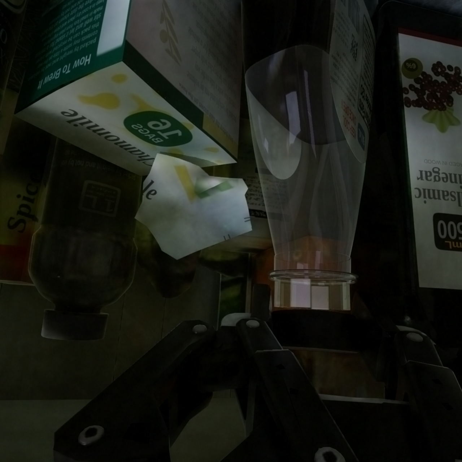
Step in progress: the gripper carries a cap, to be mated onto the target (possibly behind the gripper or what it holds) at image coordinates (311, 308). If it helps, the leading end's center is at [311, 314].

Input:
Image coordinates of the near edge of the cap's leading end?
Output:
[311, 309]

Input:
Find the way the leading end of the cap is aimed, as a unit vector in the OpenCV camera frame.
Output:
[0.06, -0.94, 0.34]

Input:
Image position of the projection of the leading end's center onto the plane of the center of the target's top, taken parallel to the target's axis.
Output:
[311, 309]

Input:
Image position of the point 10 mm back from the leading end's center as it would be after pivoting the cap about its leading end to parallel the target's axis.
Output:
[311, 337]

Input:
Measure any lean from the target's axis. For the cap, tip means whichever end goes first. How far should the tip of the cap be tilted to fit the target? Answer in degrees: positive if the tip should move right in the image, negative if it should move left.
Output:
+1.5°

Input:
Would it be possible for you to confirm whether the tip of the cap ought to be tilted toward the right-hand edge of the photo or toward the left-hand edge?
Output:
It ought to be tilted toward the right-hand edge.

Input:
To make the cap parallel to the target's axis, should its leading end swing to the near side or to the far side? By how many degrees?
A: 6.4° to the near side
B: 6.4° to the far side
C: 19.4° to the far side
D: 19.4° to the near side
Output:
A

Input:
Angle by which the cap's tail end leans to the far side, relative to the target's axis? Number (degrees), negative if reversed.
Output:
-6.4
